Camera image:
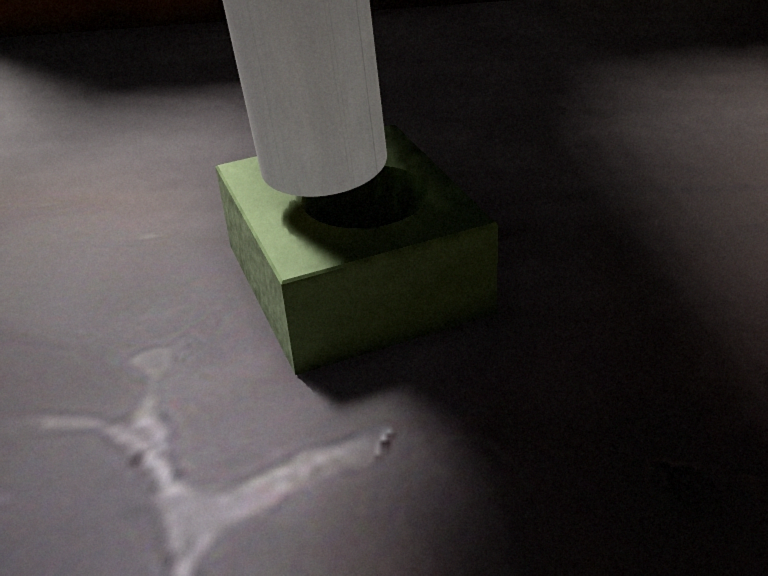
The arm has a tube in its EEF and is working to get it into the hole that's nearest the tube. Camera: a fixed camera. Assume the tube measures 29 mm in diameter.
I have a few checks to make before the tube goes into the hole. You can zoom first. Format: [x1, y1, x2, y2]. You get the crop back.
[150, 0, 510, 360]
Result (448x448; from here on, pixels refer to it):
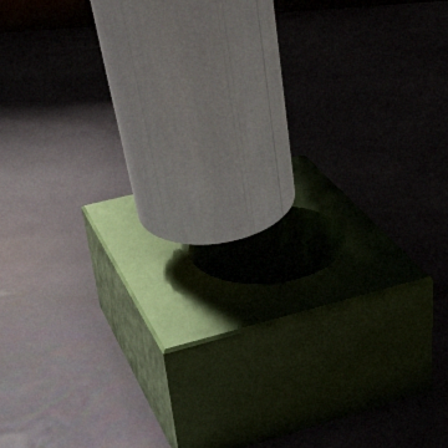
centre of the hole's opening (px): (267, 242)
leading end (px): (216, 200)
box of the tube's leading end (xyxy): [137, 160, 294, 244]
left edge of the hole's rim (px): (188, 250)
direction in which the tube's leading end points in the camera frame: [0.10, 0.77, 0.63]
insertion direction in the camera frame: [0.06, 0.81, 0.58]
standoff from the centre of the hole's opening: 11 mm
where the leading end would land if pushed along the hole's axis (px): (221, 251)
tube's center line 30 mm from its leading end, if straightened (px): (198, 39)
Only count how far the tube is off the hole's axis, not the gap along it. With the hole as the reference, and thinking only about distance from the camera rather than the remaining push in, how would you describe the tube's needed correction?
Further from the camera
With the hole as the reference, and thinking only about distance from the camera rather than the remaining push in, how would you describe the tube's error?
Closer to the camera than the target
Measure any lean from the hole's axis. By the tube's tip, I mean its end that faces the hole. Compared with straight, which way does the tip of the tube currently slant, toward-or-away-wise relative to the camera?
Away from the camera
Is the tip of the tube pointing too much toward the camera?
No
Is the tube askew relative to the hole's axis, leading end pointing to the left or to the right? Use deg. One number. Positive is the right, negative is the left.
2.6
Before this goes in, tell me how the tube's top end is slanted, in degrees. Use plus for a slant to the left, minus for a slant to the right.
+2.6°
